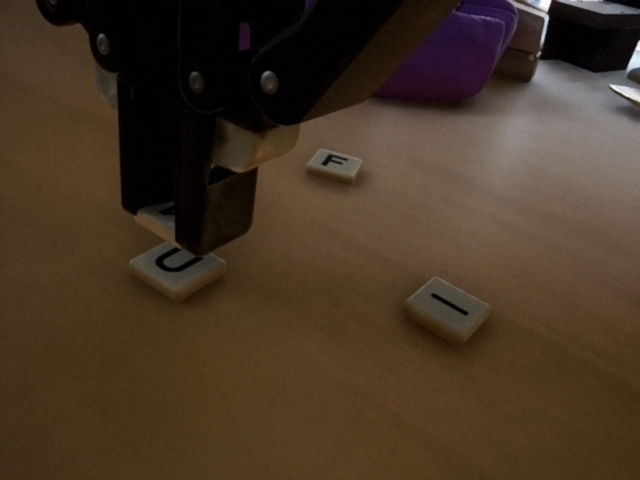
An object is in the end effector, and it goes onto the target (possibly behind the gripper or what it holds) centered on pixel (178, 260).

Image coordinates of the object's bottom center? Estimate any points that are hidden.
(182, 228)

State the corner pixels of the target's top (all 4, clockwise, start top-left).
(126, 259), (179, 233), (228, 261), (178, 292)

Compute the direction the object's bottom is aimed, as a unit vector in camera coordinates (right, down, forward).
[-0.27, 0.88, 0.39]

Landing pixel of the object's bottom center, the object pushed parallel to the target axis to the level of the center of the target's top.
(181, 253)

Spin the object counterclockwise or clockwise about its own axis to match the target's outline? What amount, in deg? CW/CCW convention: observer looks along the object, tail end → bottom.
2° counterclockwise

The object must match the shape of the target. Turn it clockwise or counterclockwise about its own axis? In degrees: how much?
2° counterclockwise

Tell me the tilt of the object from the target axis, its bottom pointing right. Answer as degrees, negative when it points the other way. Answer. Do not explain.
-9

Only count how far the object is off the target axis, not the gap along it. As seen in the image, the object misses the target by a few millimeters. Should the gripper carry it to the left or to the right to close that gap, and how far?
To the left, 1 mm

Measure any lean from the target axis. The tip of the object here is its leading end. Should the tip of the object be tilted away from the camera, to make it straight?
Yes

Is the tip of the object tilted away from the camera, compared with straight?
No

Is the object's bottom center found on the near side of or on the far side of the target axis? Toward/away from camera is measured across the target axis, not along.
Far side
